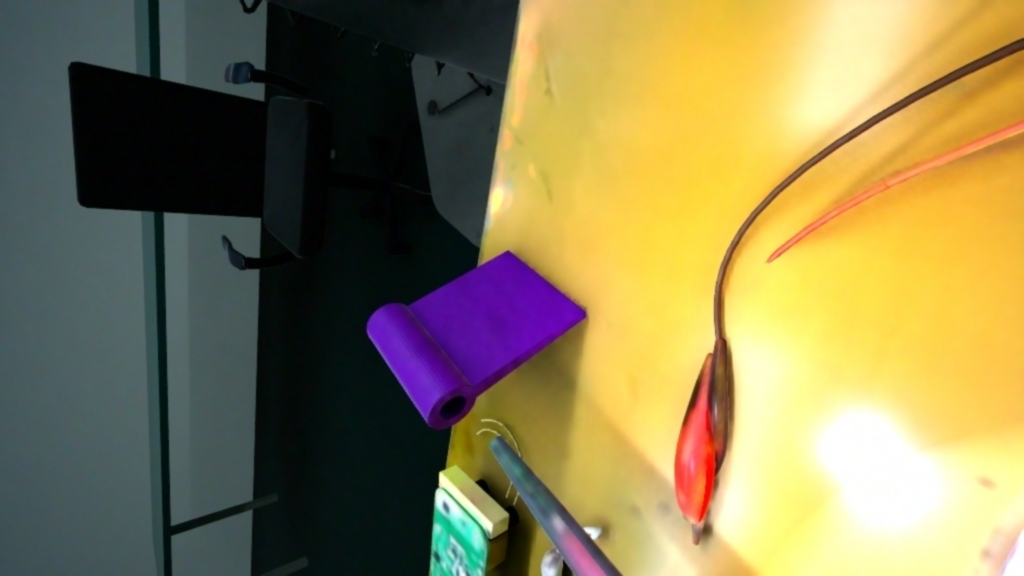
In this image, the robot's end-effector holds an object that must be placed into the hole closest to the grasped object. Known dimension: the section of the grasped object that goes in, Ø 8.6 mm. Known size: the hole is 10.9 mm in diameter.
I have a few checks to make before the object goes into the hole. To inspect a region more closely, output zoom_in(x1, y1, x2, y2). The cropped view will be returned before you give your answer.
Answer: zoom_in(440, 340, 610, 510)
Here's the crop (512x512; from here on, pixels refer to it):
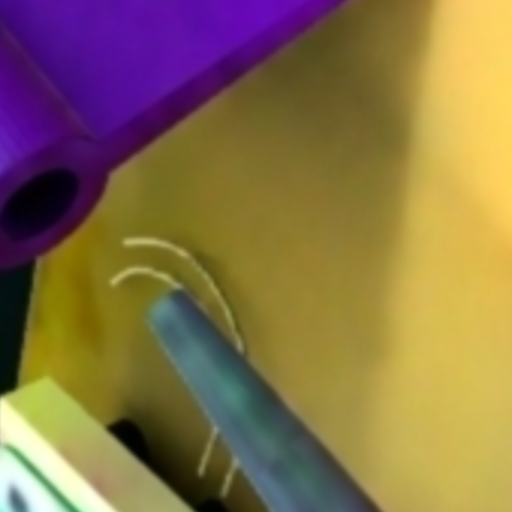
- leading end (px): [165, 305]
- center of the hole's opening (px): [38, 205]
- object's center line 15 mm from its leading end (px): [253, 419]
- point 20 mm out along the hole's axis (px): [133, 332]
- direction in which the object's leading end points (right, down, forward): [-0.61, -0.59, 0.53]
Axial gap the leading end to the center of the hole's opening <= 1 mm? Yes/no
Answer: no
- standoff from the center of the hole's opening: 21 mm
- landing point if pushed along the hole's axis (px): [65, 175]
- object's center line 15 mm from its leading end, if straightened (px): [250, 414]
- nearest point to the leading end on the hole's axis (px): [136, 337]
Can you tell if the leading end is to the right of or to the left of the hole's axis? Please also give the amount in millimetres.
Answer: 4 mm right
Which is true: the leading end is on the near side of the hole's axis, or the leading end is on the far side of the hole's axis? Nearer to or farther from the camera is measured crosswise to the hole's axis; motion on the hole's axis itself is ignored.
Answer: near side
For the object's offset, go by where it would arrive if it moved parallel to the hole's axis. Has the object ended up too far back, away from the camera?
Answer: No
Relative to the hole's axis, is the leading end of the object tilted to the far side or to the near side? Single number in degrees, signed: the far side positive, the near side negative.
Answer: -7
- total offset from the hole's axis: 5 mm
